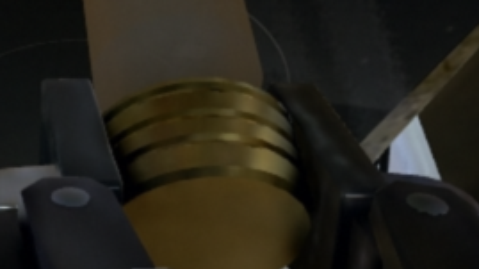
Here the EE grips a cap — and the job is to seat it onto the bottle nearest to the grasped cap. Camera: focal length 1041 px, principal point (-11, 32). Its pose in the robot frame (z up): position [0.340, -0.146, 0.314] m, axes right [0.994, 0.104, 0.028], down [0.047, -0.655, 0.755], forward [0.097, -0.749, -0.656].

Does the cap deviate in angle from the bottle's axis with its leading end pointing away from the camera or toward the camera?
Away
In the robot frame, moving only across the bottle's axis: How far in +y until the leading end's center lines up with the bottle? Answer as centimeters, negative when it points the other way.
0.68
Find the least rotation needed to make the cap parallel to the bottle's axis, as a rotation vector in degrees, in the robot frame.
[4, 2, 0]
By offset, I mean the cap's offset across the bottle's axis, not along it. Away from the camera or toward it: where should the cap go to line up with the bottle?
Toward it
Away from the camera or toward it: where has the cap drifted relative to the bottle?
Away from it
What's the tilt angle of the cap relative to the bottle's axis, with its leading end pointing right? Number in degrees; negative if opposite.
1
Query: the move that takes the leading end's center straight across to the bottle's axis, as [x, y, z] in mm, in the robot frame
[-2.4, 6.8, 0.0]
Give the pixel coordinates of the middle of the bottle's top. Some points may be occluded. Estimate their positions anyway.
(177, 89)
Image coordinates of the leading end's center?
(188, 145)
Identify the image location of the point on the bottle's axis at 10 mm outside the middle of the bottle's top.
(188, 144)
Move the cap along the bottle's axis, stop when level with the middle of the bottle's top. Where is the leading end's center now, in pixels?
(182, 117)
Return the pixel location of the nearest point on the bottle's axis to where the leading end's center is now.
(183, 118)
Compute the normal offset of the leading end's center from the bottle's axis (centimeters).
0.72 cm
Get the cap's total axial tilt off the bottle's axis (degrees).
4°
